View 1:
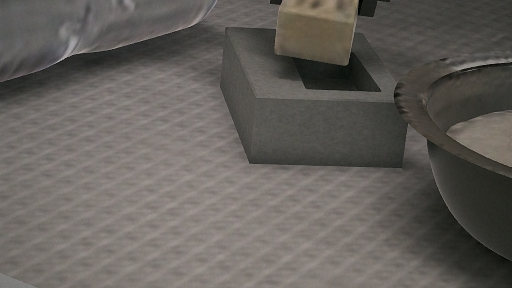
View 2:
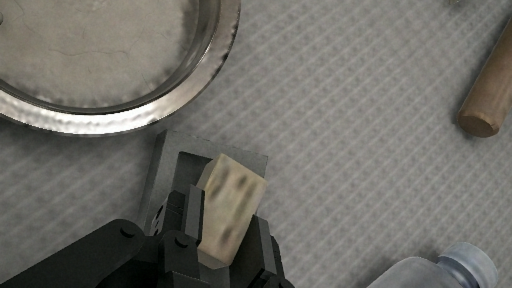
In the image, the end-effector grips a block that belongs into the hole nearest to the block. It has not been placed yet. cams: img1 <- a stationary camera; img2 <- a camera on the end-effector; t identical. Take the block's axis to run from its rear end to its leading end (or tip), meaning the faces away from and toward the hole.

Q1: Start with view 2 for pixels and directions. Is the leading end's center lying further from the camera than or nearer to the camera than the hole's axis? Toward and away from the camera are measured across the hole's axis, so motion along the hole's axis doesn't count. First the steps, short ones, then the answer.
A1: View 2: leading end at (211, 216), hole at (196, 201)
View 1: leading end at (318, 30), hole at (331, 69)
Let g be the gap along the axis, d the offset away from view 2's camera, and s the offset downward in view 2
s ≈ 6.0 mm
In view 2 it looks 7.1 mm out along the axis: 0.27 g + 0.96 d - 0.05 s = 7.1
In view 1 it looks 13.2 mm out along the axis: 0.95 g - 0.11 d + 0.29 s = 13.2
Solving: g = 12.5 mm, d = 4.2 mm
Final answer: Further
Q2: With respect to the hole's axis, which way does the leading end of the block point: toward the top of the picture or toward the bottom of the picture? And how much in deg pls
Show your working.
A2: Leading end at (211, 216)
10 mm back along its center line: (220, 211)
If it were straight, that would be at (218, 216)
The difference has a component of 5.2 px toward the top of the picture
At about 2.35 px/mm, that's 5.2 / 2.35 = 2.2 mm
Its rear end leans asin(2.2 / 10) = 13° that way, so its leading end points toward the bottom of the picture
Final answer: Down, 13°
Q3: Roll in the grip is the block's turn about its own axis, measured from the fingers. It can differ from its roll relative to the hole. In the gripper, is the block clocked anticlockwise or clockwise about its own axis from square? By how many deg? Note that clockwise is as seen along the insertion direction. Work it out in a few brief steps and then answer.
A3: Across its leading end, its midline runs from (187, 201) to (235, 229)
Square in the fingers, that would run from (186, 204) to (236, 227)
So it's rolled about 5° clockwise
Final answer: Clockwise, 5°
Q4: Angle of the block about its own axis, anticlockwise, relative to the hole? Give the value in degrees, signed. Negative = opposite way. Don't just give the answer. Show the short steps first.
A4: Across its leading end, its midline runs from (187, 201) to (235, 229)
Matched to the hole, that would run from (184, 210) to (237, 221)
So it's rolled about 17° clockwise
Final answer: -17
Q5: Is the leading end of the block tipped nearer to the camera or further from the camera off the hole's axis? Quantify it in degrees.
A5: Nearer, 4°
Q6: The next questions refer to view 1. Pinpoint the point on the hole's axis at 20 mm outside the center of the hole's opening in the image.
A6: (338, 15)
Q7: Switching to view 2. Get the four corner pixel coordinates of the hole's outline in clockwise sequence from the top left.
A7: (179, 150), (231, 163), (212, 252), (157, 242)
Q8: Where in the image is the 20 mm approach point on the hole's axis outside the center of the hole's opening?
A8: (208, 201)
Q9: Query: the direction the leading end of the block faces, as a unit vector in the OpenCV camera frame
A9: [-0.45, 0.31, 0.84]
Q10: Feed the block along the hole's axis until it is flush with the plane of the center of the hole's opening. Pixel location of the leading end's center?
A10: (203, 215)
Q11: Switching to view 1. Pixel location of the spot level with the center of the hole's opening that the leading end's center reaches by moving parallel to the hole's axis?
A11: (315, 64)
